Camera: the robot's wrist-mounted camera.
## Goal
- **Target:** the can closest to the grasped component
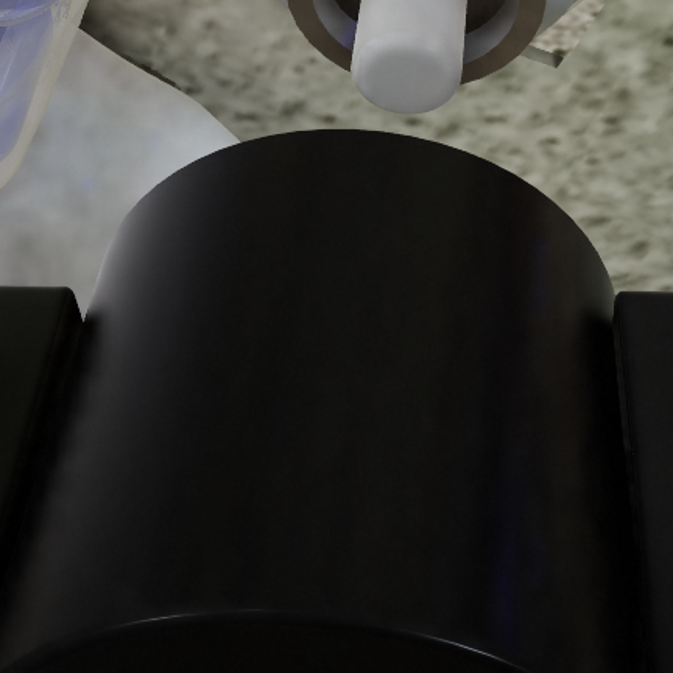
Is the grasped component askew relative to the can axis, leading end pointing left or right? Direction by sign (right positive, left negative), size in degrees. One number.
-1
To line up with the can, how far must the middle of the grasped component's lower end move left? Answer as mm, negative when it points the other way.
-1.9
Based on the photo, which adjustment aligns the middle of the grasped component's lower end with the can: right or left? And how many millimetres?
1.9 mm right
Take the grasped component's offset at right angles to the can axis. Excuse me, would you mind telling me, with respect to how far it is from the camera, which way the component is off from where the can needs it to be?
Too far from the camera
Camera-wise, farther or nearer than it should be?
Farther
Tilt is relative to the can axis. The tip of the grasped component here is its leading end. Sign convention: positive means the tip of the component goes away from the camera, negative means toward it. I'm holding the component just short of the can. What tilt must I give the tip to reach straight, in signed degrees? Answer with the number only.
-7
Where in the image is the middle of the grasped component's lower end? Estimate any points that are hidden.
(355, 328)
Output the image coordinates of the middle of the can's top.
(404, 81)
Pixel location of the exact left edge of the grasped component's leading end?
(98, 300)
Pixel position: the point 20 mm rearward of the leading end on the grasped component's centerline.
(338, 498)
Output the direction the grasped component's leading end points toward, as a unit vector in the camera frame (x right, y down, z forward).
[0.07, -0.60, 0.80]
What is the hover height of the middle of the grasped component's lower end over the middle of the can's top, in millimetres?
25.7
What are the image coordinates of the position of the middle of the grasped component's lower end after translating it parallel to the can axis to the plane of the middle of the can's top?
(379, 140)
